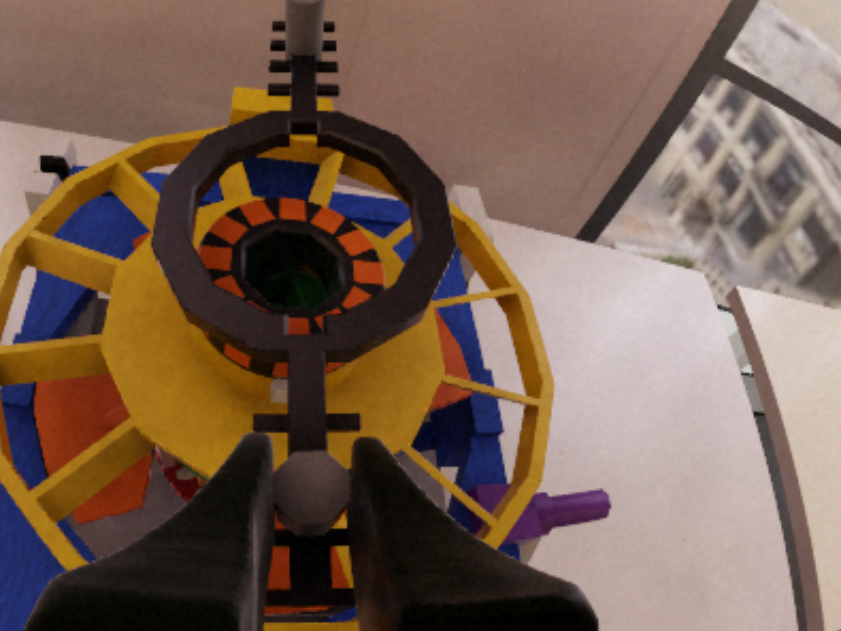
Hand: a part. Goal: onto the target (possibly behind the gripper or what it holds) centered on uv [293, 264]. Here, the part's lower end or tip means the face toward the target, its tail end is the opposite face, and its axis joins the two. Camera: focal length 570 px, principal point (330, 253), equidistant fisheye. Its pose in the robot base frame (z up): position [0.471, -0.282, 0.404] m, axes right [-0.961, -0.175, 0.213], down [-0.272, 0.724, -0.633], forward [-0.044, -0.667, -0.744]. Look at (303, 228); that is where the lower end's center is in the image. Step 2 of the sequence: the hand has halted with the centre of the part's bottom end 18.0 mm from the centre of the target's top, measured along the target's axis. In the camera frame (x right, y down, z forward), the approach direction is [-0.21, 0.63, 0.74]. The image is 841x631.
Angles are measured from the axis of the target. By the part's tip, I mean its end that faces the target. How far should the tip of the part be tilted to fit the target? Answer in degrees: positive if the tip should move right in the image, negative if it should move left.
-8°
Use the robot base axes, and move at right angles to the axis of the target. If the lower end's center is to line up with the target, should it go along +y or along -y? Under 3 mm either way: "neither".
neither
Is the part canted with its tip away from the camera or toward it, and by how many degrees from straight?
Tip away from the camera, 8°
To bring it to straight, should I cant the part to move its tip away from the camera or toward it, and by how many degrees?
Tip toward the camera, 8°
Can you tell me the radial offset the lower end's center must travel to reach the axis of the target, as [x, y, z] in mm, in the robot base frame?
[0.1, -0.2, 0.0]
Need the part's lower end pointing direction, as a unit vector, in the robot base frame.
[-0.13, -0.14, -0.98]
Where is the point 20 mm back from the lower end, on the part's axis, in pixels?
(305, 183)
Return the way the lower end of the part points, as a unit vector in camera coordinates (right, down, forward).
[-0.06, 0.55, 0.83]
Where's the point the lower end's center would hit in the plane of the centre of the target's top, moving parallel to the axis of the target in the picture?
(293, 265)
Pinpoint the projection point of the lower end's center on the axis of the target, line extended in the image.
(303, 227)
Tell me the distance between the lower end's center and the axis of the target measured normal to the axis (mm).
0.2
